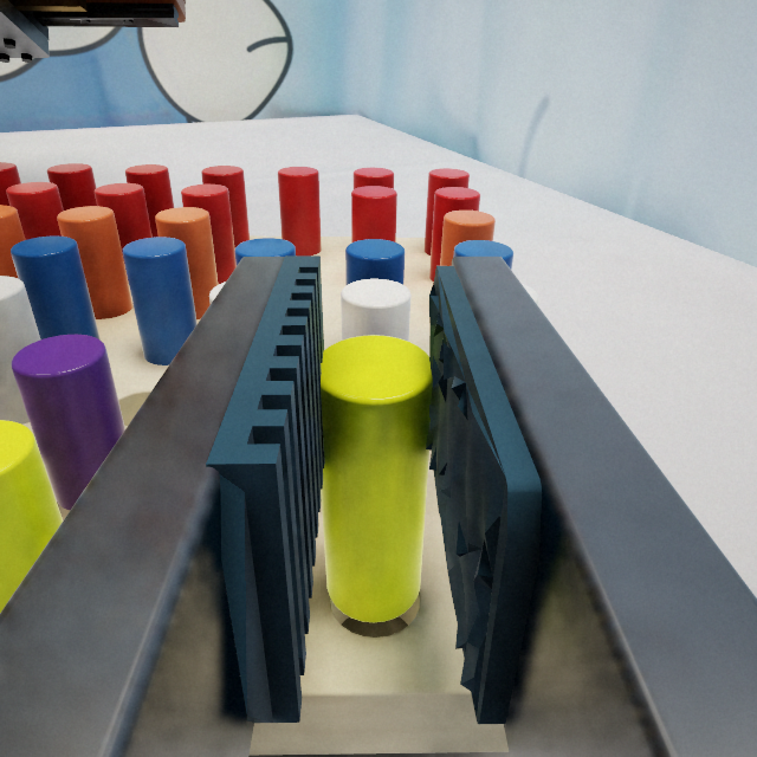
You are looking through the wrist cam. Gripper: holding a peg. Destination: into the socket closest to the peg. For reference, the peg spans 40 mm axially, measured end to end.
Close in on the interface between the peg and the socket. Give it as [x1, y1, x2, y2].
[230, 260, 650, 680]
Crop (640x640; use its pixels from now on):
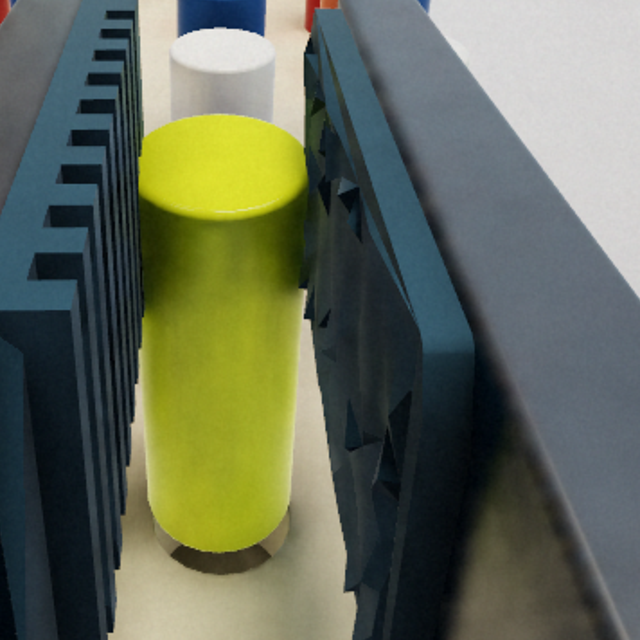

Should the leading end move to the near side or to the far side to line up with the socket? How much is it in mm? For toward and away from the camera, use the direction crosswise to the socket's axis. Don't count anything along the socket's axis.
near side, 0.4 mm

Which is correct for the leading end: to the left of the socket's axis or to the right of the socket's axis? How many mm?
left, 0.3 mm

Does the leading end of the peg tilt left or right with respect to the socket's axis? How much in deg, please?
right, 1°

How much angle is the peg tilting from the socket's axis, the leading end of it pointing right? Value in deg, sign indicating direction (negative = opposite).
1

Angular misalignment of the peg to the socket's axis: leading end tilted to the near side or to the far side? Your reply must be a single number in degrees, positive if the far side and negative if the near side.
3

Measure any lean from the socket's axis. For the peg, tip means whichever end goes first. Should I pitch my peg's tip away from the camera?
No.

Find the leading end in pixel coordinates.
[219, 491]

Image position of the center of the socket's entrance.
[221, 513]

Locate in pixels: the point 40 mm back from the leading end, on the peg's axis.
[219, 161]

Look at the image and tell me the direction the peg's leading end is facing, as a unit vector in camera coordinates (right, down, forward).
[-0.01, 0.82, 0.57]

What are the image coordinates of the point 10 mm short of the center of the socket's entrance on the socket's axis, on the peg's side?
[223, 443]

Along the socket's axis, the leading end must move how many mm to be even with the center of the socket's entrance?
2.7 mm

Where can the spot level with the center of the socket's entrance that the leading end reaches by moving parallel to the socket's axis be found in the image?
[218, 509]
